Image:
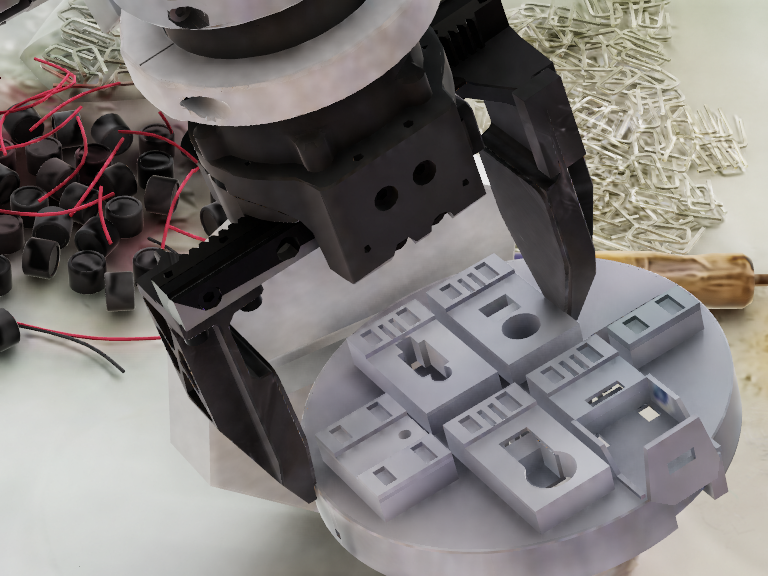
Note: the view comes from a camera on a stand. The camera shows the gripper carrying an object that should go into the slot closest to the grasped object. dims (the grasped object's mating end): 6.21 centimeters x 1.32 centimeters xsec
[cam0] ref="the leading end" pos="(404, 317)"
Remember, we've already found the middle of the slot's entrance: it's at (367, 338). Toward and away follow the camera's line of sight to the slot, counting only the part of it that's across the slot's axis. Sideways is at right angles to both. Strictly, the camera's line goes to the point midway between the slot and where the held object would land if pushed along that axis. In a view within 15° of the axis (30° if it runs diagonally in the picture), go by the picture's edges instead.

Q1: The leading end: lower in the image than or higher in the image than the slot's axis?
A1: higher

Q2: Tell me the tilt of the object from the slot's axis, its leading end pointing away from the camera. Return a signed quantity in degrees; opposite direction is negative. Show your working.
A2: If it were straight, the object would be seen about 52° from end-on
It's seen about 43° from end-on
Its back end leans 52 - 43 = 9° nearer to the camera, so its leading end points further from the camera
Answer: +9

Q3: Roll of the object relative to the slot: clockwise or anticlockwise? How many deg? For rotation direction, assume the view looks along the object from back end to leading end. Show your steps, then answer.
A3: Across its leading end, its midline runs from (364, 340) to (444, 294)
Matched to the slot, that would run from (363, 332) to (445, 302)
So it's rolled about 11° anticlockwise
Answer: anticlockwise, 11°
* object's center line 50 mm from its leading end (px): (511, 409)
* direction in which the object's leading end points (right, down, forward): [-0.51, -0.44, 0.74]
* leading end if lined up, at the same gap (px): (376, 347)
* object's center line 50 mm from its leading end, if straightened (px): (524, 427)
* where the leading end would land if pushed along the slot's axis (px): (395, 308)
